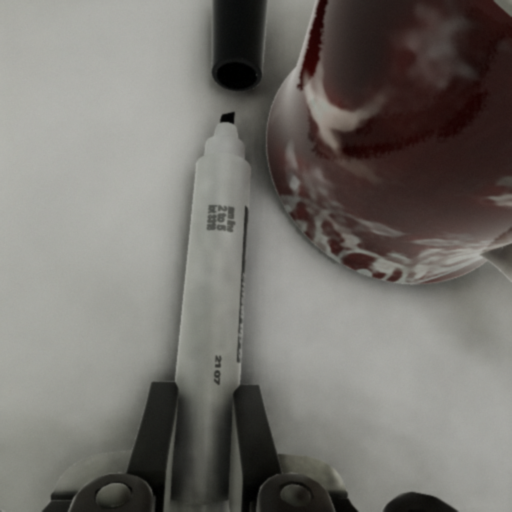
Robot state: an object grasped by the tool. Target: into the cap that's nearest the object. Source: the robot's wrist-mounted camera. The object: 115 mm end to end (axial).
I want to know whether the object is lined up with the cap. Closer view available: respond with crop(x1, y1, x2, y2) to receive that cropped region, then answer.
crop(120, 50, 340, 270)
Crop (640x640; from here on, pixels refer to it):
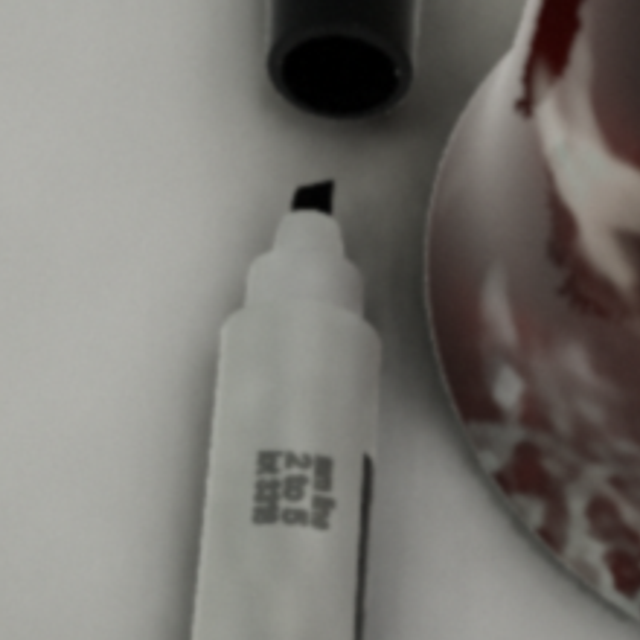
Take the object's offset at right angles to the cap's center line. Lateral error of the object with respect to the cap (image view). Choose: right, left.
Left
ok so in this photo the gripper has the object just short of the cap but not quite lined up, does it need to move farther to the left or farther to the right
farther to the right
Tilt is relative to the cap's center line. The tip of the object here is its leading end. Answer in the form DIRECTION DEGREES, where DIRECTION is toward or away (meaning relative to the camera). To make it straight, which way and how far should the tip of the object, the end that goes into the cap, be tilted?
toward 3
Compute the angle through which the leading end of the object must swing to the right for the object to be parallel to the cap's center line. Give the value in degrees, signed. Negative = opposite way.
-1
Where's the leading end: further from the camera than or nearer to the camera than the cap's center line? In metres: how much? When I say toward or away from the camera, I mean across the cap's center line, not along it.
0.000 m
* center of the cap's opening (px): (339, 75)
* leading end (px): (317, 183)
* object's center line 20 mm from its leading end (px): (306, 345)
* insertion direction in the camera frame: [0.04, -0.97, 0.25]
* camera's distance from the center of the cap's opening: 14.9 cm
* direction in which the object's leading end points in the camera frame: [0.04, -0.95, 0.30]
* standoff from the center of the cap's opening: 0.014 m
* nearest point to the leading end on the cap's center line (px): (333, 184)
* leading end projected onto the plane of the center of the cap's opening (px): (324, 75)
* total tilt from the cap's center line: 3 degrees
